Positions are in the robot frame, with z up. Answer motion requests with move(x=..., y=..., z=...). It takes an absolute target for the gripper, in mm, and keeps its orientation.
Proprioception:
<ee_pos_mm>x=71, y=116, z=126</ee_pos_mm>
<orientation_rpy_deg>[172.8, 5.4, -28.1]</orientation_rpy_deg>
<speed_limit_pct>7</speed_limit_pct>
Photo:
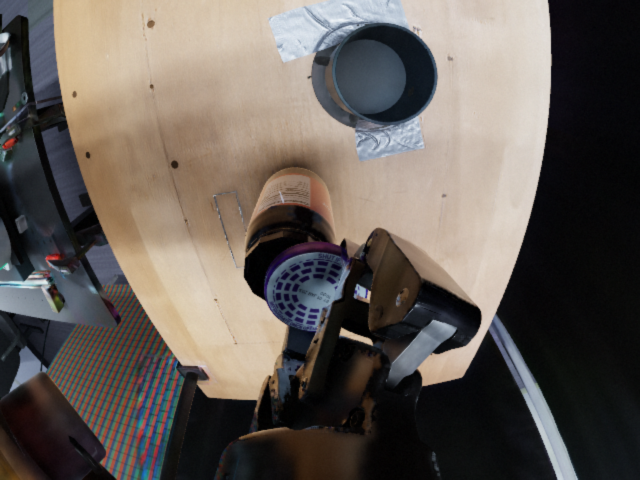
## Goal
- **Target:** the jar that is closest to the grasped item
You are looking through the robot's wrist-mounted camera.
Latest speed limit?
7%
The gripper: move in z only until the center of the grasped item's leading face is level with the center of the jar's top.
move(x=71, y=116, z=119)
